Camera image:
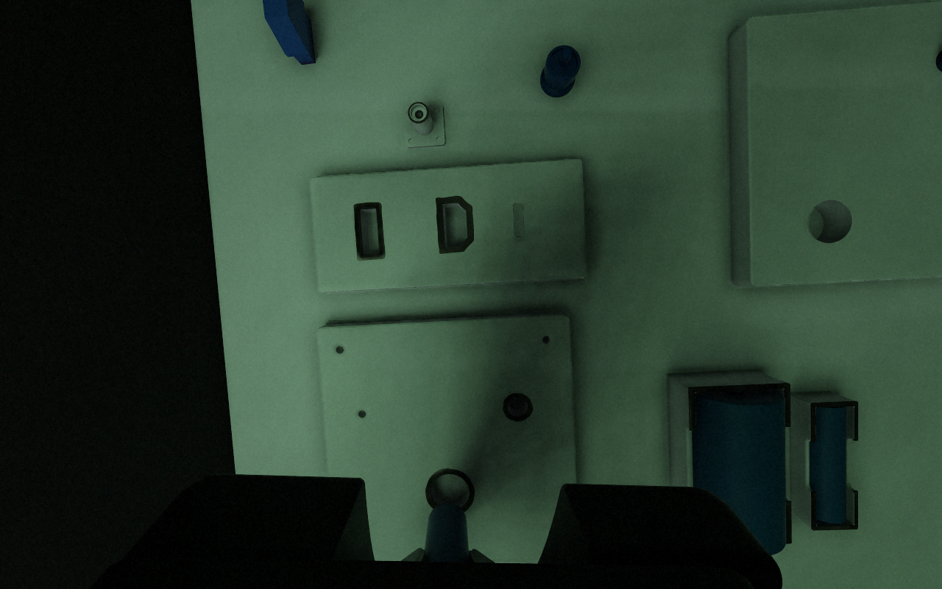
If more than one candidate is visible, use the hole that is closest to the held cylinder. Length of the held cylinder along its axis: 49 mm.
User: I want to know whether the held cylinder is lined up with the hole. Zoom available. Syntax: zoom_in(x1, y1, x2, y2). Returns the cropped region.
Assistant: zoom_in(320, 399, 510, 589)
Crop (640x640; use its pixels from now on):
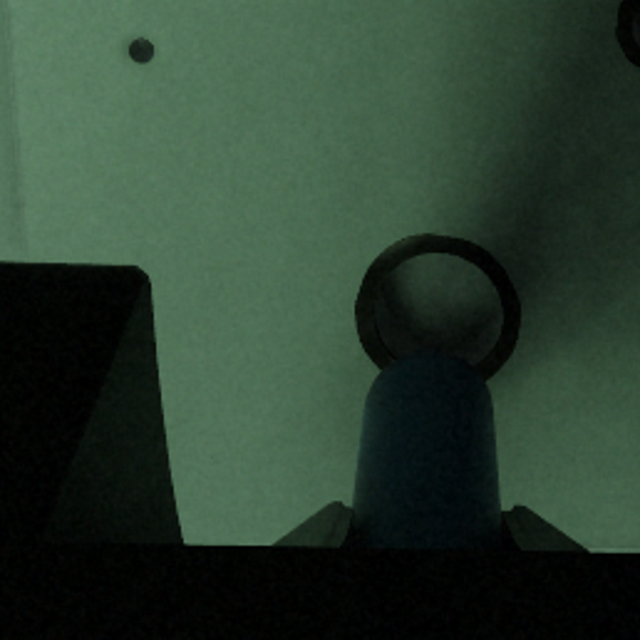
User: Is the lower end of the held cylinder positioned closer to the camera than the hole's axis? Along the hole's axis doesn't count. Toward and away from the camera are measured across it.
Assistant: No
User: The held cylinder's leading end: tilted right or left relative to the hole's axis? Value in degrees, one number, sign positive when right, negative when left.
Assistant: -4
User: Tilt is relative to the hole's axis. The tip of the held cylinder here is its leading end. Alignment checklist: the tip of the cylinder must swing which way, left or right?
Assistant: right
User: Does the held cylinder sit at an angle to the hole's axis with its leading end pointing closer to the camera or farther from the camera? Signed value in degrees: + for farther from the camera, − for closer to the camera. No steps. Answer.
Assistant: 8
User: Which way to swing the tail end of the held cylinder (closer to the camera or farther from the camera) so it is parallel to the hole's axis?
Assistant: Farther
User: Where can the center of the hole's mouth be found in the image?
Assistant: (438, 316)
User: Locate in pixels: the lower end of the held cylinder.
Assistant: (428, 415)
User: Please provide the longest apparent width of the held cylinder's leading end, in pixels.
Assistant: 136
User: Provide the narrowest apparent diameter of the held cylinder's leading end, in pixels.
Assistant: 129
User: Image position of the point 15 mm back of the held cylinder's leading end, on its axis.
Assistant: (426, 482)
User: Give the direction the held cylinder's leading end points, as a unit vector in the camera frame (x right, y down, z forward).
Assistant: [-0.05, 0.07, 1.00]
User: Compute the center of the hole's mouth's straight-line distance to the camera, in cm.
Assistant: 19.8 cm
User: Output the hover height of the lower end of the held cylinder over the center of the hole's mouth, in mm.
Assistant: 12.5
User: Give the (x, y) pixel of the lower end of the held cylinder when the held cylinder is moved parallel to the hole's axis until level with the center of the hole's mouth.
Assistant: (438, 355)
